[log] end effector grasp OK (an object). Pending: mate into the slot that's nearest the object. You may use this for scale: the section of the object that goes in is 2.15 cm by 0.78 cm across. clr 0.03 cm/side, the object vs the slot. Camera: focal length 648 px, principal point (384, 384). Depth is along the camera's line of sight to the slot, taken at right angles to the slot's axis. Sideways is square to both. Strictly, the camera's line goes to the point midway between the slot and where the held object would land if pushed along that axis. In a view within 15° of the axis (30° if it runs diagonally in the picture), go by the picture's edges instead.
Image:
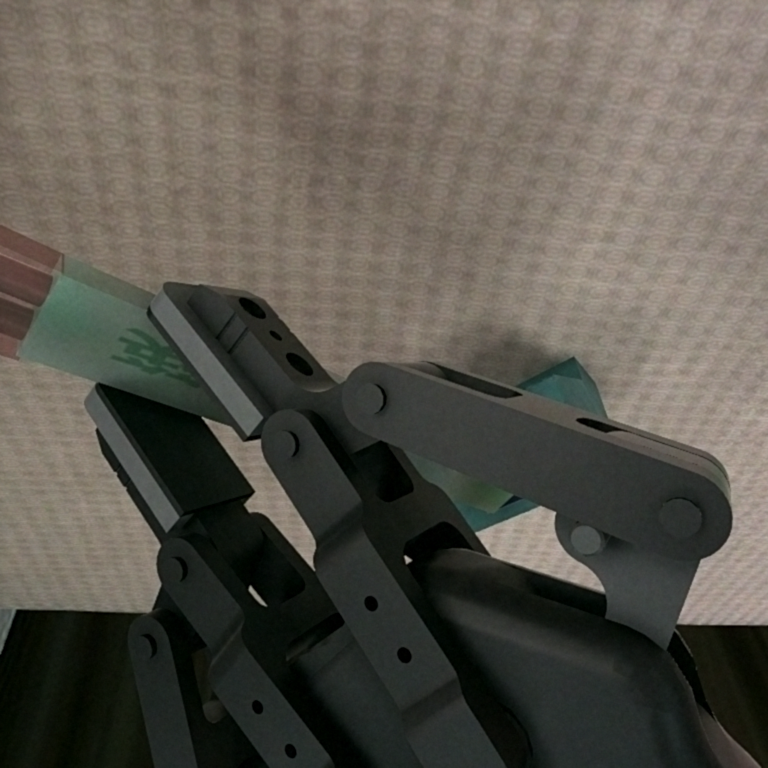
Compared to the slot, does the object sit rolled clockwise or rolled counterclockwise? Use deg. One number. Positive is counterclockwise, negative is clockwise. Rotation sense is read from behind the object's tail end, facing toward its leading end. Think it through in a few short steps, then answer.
Across its leading end, its midline runs from (488, 505) to (531, 464)
Matched to the slot, that would run from (485, 497) to (535, 473)
So it's rolled about 18° counterclockwise
Final answer: 18
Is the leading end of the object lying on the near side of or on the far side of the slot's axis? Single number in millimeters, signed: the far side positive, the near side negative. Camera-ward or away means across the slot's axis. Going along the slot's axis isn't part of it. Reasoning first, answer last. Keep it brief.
Leading end at (509, 485), slot at (511, 489)
Gap along the axis ≈ 2.7 mm
Pushed straight in, it lands at (512, 484)
Its miss has a component of 2.2 px to the near side
Scale that way ≈ 2.72 px/mm
Offset = 2.2 / 2.72 = 0.8 mm
Final answer: -0.8
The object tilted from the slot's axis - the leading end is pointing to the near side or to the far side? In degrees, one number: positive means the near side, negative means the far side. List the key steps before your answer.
Leading end at (509, 485)
50 mm back along its center line: (411, 448)
If it were straight, that would be at (451, 502)
The difference has a component of 28.4 px to the far side
At about 3.12 px/mm, that's 28.4 / 3.12 = 9.1 mm
Its tail end leans asin(9.1 / 50) = 10° that way, so its leading end points to the near side
Final answer: 10
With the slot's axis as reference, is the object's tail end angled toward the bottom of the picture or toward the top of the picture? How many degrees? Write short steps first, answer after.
Leading end at (509, 485)
50 mm back along its center line: (411, 448)
If it were straight, that would be at (451, 502)
The difference has a component of 65.0 px toward the top of the picture
At about 3.5 px/mm, that's 65.0 / 3.5 = 18.6 mm
Its tail end leans asin(18.6 / 50) = 22° that way, so its leading end points toward the bottom of the picture
Final answer: Up, 22°
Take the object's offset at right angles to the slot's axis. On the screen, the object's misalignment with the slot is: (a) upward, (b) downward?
(a) upward
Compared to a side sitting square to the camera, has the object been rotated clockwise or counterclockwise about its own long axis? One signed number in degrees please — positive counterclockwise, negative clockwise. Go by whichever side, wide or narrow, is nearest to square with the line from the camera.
-32
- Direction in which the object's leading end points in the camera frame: [0.71, 0.32, 0.63]
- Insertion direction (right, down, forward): [0.49, 0.04, 0.87]
